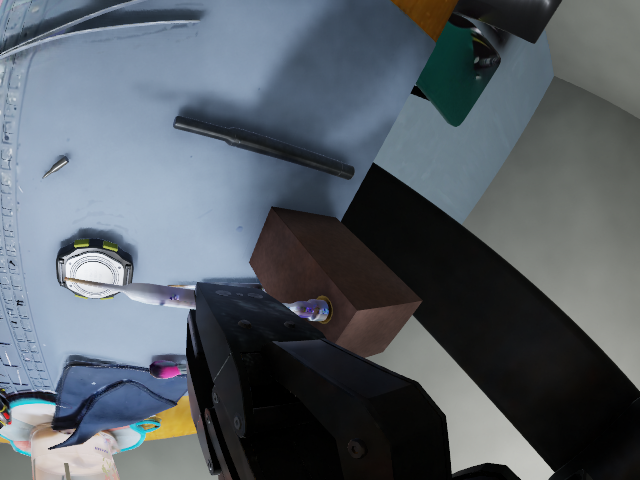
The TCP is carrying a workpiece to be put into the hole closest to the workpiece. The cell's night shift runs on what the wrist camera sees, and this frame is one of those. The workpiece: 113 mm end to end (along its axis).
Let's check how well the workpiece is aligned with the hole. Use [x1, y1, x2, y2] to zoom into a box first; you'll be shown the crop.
[250, 270, 350, 370]
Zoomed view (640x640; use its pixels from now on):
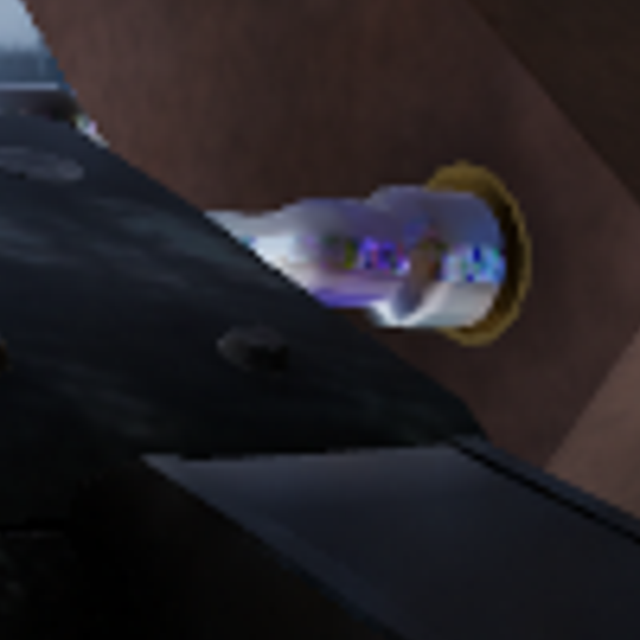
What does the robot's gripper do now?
Swing the workpiece's rear end 6.7 degrees down in the image, pivoting on its leading end. Shift the workpiece 2.0 mm away from the camera. Then slide it straight in.
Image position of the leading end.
[458, 260]
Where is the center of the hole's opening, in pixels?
[465, 254]
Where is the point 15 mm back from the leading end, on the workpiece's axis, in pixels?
[296, 251]
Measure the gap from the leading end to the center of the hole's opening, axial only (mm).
2.5 mm
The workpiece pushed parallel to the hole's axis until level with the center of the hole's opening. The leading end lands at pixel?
[483, 258]
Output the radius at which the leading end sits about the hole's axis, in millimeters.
2.0 mm
